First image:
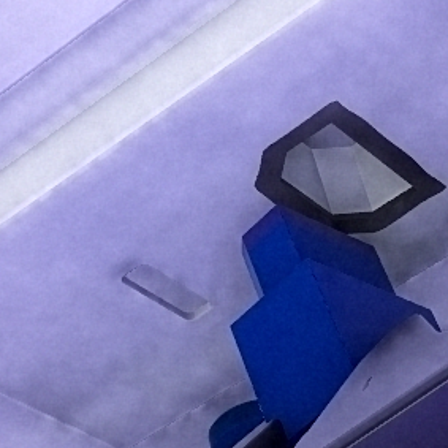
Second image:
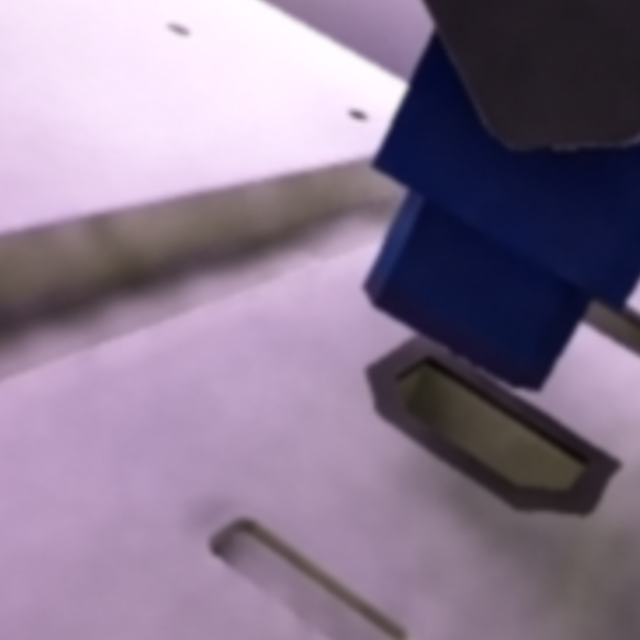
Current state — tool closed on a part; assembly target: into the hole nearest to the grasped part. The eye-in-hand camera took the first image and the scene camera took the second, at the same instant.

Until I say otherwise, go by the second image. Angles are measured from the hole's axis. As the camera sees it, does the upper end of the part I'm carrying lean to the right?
Yes

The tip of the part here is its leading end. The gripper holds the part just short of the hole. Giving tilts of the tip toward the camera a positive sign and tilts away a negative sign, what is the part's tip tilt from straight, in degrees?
+4°

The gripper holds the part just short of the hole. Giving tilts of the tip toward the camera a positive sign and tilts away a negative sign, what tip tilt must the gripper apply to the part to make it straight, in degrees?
-4°

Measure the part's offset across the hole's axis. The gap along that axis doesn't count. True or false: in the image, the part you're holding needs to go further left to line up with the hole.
False

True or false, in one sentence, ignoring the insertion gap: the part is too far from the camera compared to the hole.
False, it is not too far from the camera.

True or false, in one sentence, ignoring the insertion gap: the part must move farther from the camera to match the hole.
True, it must move farther from the camera.
